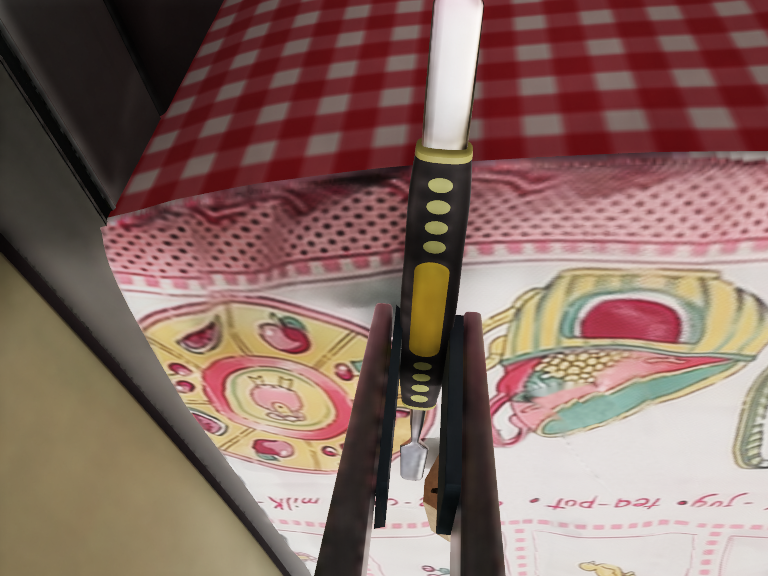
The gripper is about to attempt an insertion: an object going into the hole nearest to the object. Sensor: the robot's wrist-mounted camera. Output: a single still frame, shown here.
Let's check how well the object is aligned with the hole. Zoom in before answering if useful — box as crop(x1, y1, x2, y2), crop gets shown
crop(350, 400, 500, 550)
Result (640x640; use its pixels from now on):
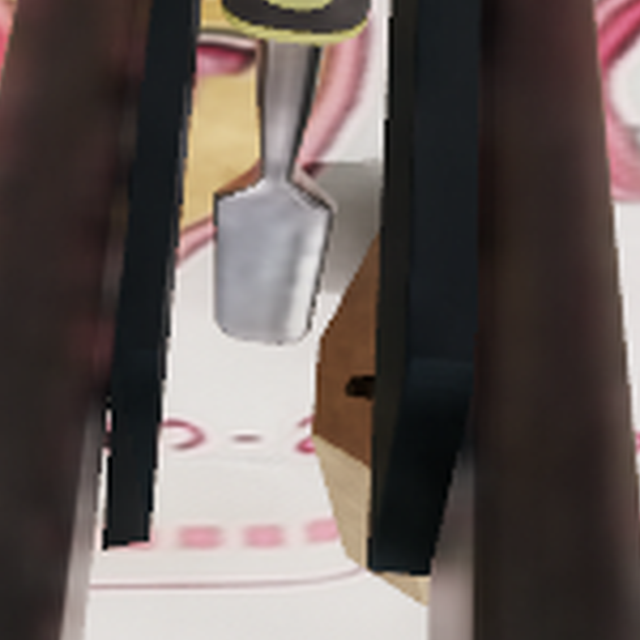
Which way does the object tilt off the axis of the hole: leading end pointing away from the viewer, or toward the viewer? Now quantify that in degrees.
Away, 3°
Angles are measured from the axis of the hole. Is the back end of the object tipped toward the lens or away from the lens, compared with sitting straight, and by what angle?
Toward the lens, 3°
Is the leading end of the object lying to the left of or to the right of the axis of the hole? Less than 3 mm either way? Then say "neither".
Left
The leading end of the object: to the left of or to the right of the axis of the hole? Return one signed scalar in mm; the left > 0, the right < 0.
9.3
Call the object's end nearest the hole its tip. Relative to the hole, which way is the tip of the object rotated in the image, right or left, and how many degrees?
Left, 10 degrees
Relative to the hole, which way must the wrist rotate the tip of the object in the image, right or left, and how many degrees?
Right, 10 degrees
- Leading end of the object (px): (260, 342)
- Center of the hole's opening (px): (399, 388)
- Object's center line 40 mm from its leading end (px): (289, 53)
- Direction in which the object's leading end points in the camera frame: [-0.02, 0.68, 0.73]
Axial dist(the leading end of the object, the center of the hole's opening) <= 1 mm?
No
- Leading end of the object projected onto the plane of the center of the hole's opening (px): (281, 412)
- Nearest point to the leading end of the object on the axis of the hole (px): (382, 316)
